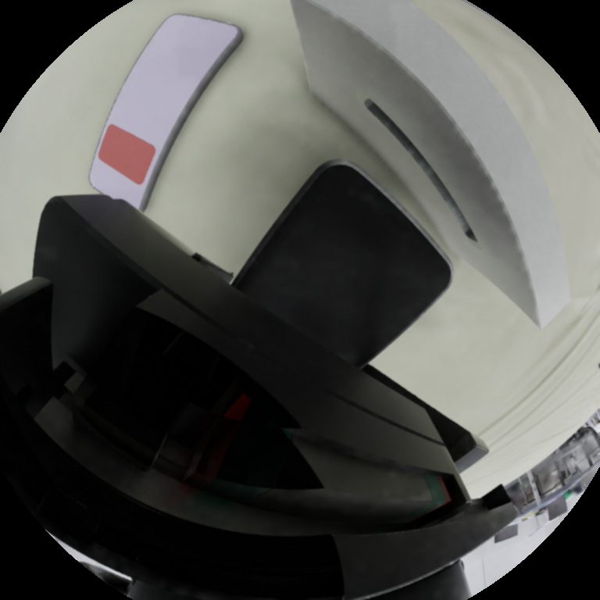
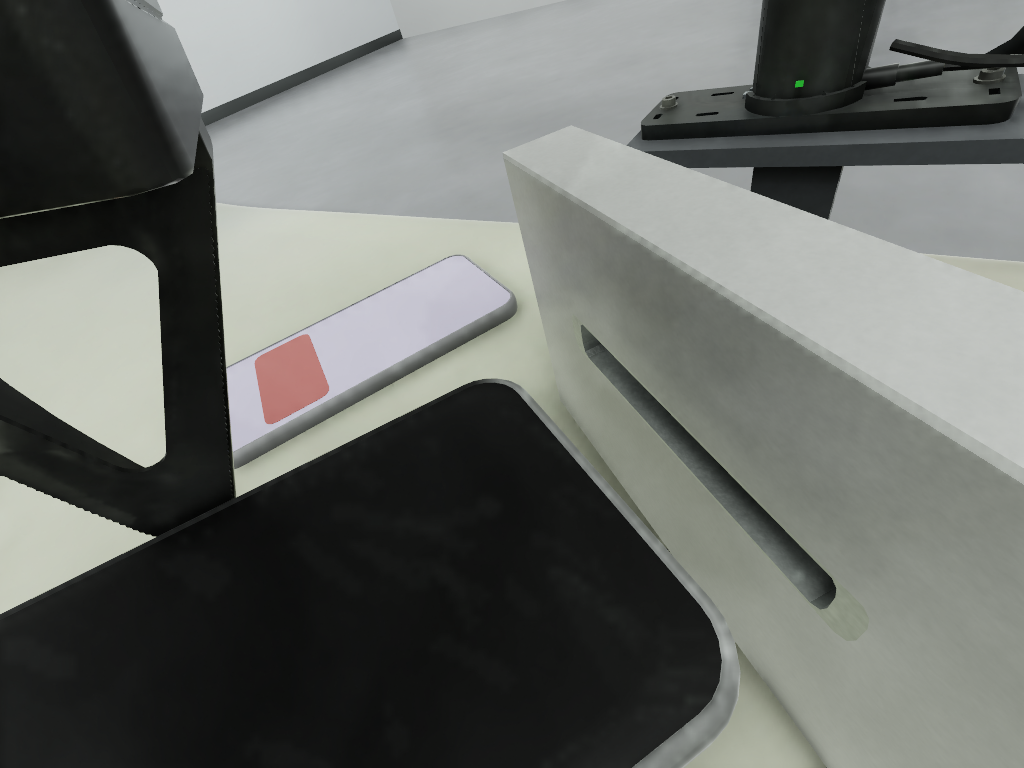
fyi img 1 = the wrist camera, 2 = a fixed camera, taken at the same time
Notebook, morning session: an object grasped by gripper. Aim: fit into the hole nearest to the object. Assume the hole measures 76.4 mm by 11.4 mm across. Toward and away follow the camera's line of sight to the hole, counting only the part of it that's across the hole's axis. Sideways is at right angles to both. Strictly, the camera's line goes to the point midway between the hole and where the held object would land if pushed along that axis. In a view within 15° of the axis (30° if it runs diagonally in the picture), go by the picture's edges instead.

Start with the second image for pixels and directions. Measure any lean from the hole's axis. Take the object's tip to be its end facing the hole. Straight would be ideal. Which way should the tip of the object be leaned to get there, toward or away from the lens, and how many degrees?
Toward the lens, 6°
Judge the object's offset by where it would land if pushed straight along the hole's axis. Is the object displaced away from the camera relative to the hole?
No
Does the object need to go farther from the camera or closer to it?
Farther from the camera, by 6.9 mm.
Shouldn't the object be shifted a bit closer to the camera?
No
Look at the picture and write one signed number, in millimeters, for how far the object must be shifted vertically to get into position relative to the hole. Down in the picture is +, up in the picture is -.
-2.7 mm
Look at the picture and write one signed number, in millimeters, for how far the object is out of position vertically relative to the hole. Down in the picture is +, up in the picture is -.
+2.7 mm
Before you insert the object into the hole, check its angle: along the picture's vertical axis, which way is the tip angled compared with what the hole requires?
Up
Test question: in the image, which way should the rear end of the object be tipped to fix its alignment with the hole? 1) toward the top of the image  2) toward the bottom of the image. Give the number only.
1
